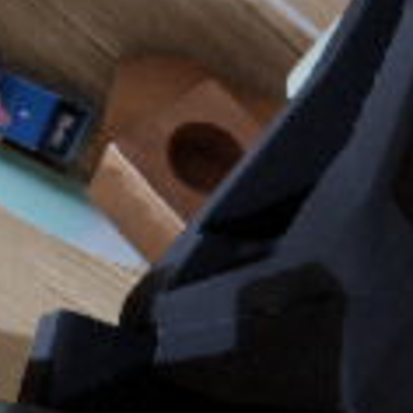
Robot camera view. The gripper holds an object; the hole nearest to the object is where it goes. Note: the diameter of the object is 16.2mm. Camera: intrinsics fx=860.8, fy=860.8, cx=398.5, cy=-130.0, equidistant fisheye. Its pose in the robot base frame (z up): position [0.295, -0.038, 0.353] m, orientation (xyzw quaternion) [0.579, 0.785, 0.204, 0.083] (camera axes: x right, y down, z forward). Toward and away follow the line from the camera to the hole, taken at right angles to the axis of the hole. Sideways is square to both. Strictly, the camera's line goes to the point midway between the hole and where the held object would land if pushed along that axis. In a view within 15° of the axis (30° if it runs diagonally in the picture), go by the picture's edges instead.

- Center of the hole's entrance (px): (207, 157)
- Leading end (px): (323, 101)
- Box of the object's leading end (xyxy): [285, 67, 359, 138]
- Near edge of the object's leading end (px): (307, 126)
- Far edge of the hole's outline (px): (227, 131)
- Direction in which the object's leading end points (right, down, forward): [-0.56, 0.71, 0.42]
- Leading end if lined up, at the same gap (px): (305, 13)
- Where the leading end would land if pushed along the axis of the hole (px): (216, 233)
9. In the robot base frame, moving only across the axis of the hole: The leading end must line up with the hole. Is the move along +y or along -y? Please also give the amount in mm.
-y, 4.6 mm
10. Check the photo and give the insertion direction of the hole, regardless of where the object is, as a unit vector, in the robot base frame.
[0.96, -0.16, -0.23]
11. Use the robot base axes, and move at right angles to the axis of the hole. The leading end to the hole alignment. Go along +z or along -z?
-z
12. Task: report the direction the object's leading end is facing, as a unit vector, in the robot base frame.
[0.95, -0.26, -0.14]
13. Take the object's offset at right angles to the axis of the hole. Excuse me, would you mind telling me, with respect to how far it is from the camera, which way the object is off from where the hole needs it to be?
Too near the camera
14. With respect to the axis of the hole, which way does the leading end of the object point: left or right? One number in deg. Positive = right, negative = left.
-3.5
